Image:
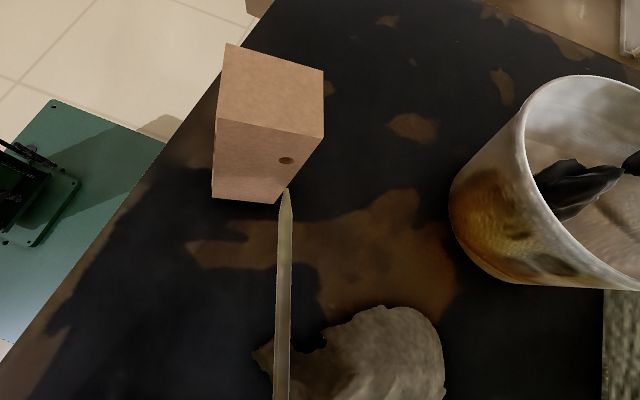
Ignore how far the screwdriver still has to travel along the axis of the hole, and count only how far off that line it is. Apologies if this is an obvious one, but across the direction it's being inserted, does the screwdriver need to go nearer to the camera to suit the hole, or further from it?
nearer

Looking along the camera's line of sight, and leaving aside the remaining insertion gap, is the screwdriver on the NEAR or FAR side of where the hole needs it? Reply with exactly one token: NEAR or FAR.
FAR

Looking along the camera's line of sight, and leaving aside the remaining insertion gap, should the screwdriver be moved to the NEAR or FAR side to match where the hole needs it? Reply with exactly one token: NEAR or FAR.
NEAR

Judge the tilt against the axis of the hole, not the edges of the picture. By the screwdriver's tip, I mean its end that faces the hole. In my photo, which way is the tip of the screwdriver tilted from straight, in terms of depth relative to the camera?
Toward the camera

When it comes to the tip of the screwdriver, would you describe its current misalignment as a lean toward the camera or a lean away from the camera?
Toward
